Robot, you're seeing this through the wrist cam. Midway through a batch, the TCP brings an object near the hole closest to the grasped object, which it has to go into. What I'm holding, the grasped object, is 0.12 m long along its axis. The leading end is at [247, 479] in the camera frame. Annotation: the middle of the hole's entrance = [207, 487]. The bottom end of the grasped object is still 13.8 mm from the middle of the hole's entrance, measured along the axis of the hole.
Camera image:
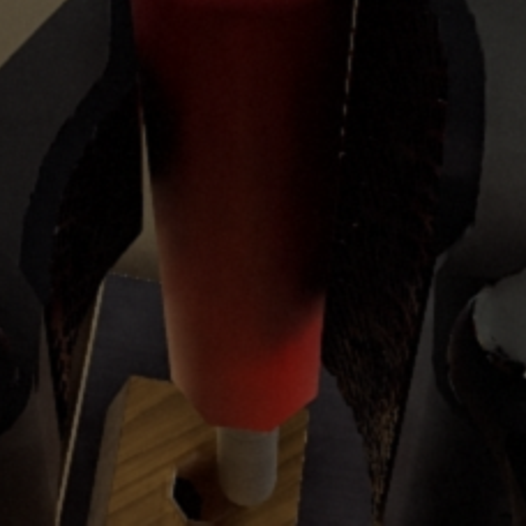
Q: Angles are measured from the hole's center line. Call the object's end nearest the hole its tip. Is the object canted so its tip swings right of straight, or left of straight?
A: Right

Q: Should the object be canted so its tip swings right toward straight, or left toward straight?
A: Left

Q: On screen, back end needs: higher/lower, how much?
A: Lower, 14°

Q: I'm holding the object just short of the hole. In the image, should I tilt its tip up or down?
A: Up

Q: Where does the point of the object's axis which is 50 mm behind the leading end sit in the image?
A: [247, 327]

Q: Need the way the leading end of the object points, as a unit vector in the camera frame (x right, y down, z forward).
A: [0.03, 0.63, 0.78]

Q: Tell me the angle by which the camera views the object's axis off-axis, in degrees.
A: 20°

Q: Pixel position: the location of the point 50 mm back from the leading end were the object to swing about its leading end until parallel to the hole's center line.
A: [336, 432]

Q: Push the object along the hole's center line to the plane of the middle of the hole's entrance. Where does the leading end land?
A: [229, 488]

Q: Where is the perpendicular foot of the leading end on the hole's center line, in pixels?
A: [223, 477]

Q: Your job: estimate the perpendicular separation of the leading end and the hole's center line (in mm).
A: 3.6 mm
